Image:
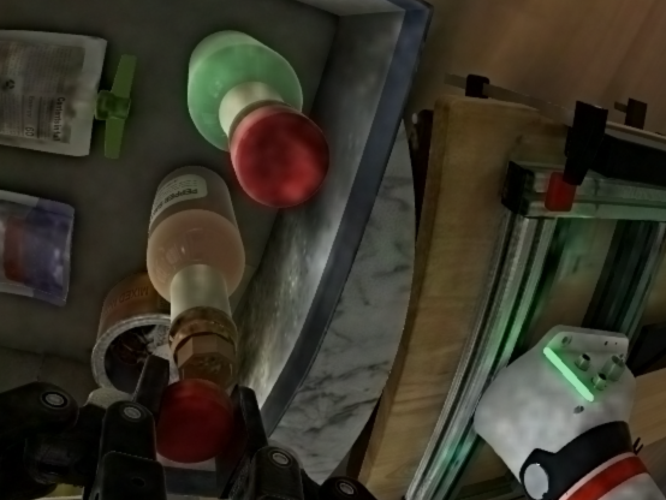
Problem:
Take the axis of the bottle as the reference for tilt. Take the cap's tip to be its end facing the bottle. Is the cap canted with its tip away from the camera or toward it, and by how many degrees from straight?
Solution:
Tip away from the camera, 16°
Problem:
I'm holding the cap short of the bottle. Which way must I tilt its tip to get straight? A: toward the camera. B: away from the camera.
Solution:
A
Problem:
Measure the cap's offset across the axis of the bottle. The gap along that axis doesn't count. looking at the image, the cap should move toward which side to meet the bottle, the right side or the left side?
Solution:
the right side
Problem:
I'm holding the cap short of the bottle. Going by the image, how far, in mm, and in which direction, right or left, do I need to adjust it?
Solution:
6.2 mm, right
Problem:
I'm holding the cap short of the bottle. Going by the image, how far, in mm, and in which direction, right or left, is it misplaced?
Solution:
6.2 mm, left
